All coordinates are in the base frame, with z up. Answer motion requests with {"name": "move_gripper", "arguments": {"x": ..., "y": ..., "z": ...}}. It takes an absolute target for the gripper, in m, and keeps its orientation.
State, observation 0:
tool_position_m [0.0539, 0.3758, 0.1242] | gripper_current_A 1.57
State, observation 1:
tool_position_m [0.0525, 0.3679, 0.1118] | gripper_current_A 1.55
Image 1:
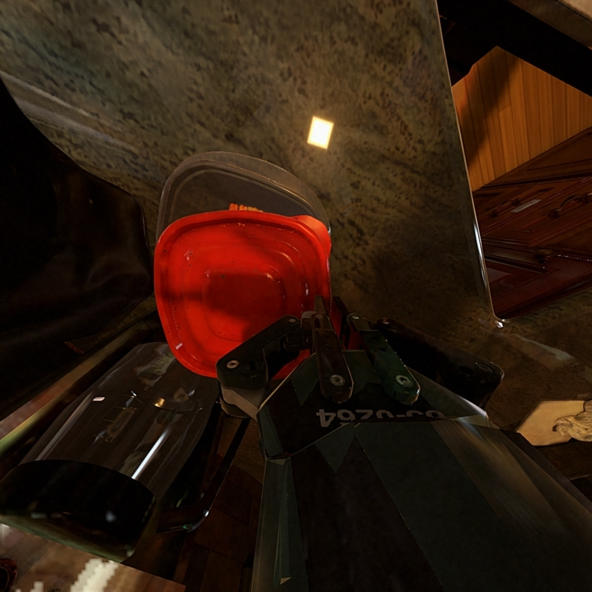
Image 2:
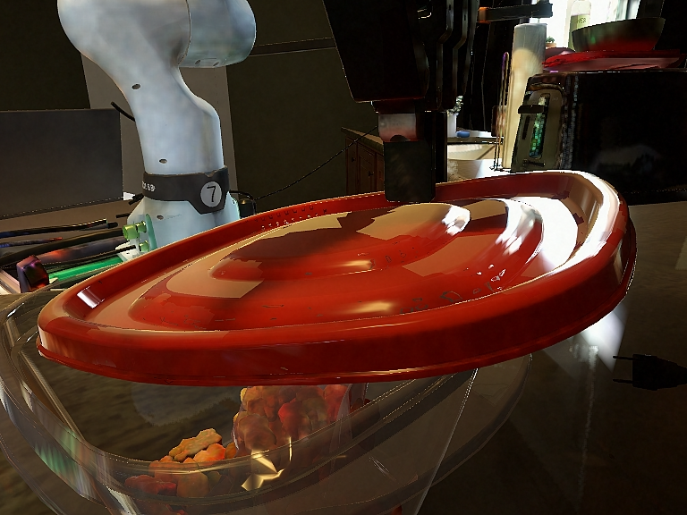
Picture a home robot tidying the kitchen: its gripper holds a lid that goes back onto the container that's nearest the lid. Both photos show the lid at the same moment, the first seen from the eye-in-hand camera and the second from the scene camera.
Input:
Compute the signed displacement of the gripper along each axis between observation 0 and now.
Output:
[-0.0014, -0.0079, -0.0124]
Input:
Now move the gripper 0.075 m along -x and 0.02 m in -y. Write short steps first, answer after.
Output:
Now at [0.0525, 0.3679, 0.1118]
Move by [-0.0750, -0.0200, 0.0000]
x: 0.0525 - 0.0750 = -0.0225
y: 0.3679 - 0.0200 = 0.3479
z: 0.1118 + 0.0000 = 0.1118
Answer: {"name": "move_gripper", "arguments": {"x": -0.0225, "y": 0.3479, "z": 0.1118}}
